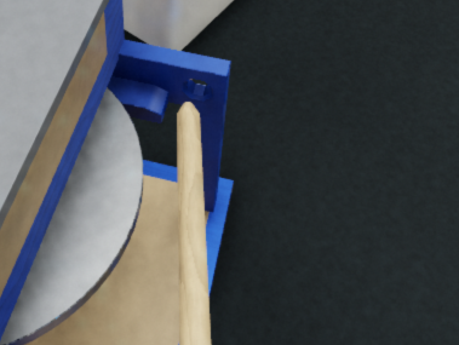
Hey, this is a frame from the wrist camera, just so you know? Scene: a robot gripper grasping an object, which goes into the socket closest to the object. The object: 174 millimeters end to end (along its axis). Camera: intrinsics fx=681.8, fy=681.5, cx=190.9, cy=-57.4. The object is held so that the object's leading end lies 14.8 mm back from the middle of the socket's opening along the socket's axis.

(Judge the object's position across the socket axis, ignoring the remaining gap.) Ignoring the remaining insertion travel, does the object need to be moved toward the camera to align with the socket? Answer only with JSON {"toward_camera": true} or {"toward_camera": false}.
{"toward_camera": false}
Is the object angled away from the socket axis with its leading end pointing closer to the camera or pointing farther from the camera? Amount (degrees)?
farther, 9 deg
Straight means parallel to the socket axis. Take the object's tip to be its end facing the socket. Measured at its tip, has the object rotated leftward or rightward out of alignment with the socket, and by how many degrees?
Leftward, 13°
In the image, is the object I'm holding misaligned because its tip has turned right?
No
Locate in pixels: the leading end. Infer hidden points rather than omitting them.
(187, 104)
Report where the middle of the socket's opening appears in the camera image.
(197, 89)
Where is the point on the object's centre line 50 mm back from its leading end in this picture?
(191, 230)
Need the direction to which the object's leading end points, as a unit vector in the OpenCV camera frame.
[-0.03, -0.54, 0.84]
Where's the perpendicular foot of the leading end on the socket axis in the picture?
(188, 121)
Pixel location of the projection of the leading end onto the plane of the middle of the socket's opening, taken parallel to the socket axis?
(197, 72)
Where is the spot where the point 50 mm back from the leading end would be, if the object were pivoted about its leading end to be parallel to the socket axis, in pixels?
(148, 236)
